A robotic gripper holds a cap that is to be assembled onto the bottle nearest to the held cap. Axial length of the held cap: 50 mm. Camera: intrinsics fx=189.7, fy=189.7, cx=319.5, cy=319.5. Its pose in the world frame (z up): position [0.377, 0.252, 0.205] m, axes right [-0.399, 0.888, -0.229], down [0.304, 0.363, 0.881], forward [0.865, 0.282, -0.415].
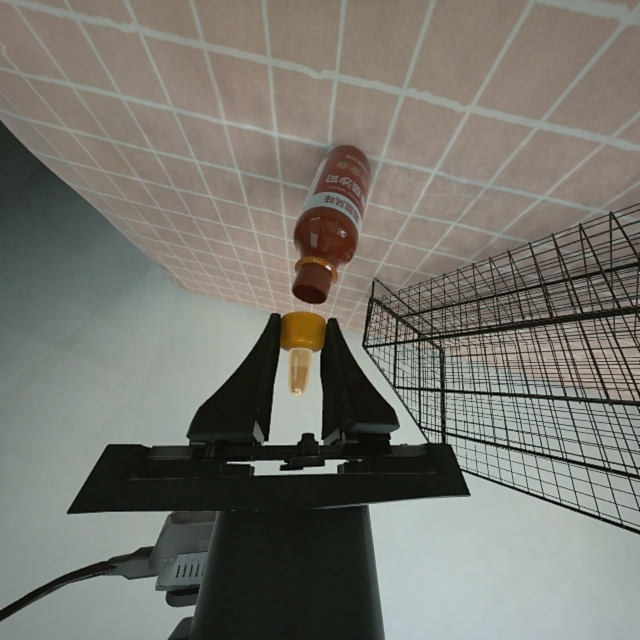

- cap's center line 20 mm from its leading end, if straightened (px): (295, 347)
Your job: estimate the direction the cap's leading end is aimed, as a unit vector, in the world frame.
[0.07, -0.19, -0.98]
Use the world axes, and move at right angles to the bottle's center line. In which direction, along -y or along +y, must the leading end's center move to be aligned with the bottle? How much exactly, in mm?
5.0 mm -y
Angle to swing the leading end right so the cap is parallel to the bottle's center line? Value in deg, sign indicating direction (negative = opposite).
12
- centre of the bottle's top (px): (309, 294)
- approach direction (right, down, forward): [0.23, -0.88, 0.42]
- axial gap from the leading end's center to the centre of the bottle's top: 12.7 mm
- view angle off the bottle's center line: 59 deg
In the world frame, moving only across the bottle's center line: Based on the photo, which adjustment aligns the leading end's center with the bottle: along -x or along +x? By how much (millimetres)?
15.3 mm -x
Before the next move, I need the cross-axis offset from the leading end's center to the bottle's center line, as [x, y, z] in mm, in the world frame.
[-15.3, -5.0, 0.0]
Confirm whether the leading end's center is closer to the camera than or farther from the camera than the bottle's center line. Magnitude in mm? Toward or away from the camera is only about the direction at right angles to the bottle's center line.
16.0 mm farther
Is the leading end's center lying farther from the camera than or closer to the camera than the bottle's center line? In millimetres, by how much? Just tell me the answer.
16.0 mm farther
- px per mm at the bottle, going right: 1.5
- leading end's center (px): (303, 321)
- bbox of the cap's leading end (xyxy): [280, 311, 325, 329]
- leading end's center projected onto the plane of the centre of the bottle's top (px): (308, 306)
